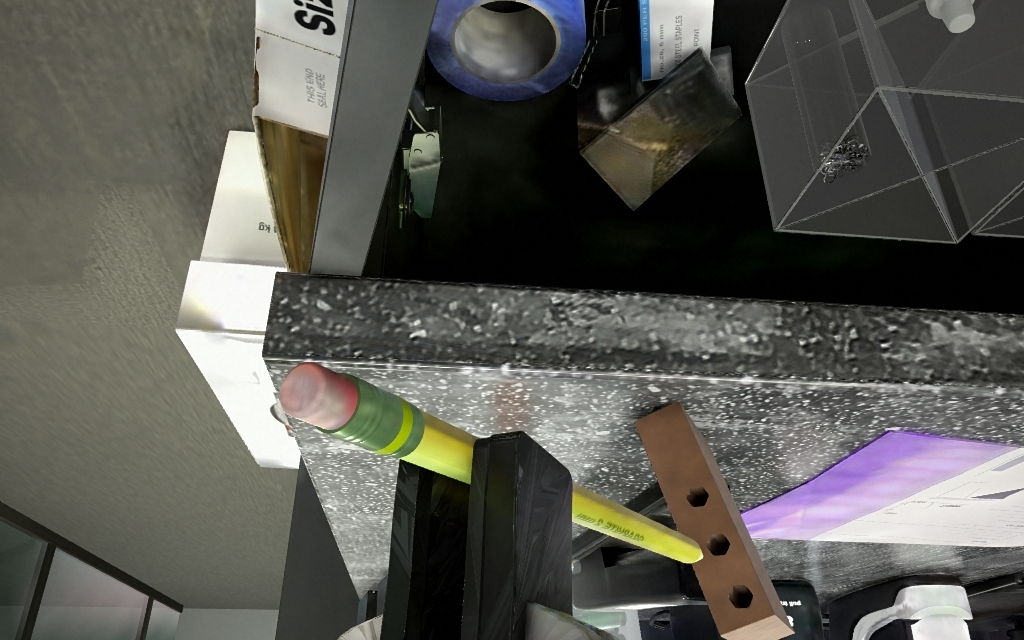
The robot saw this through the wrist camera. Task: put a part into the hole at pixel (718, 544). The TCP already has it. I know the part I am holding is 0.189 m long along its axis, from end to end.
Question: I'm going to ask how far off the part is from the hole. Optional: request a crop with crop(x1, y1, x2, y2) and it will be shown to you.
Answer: crop(630, 500, 770, 640)
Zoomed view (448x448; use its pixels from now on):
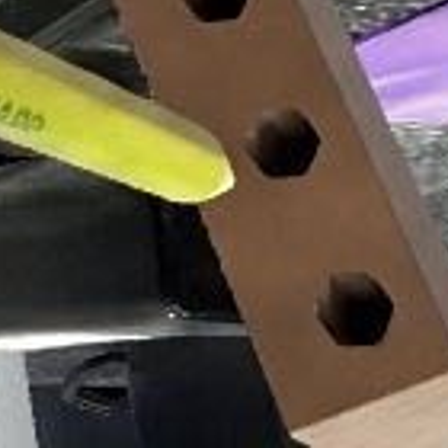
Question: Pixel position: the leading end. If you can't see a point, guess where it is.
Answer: [233, 182]
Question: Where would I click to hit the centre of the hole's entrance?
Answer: [282, 142]
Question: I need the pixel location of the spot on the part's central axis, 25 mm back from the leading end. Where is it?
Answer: [165, 153]
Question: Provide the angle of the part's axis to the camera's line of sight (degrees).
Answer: 15
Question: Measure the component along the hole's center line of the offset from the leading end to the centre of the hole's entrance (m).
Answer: 0.0238
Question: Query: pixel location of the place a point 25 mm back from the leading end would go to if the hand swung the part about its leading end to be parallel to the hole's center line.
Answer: [173, 130]
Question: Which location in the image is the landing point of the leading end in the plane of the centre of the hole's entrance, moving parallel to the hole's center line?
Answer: [282, 225]
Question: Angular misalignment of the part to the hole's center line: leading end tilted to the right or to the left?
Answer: right
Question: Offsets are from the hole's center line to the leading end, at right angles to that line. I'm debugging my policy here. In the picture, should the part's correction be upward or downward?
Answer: Upward
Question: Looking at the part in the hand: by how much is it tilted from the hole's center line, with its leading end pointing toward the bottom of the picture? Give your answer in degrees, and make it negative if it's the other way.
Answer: -5
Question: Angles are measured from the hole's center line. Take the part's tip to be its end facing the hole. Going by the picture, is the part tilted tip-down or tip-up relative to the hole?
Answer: tip-up
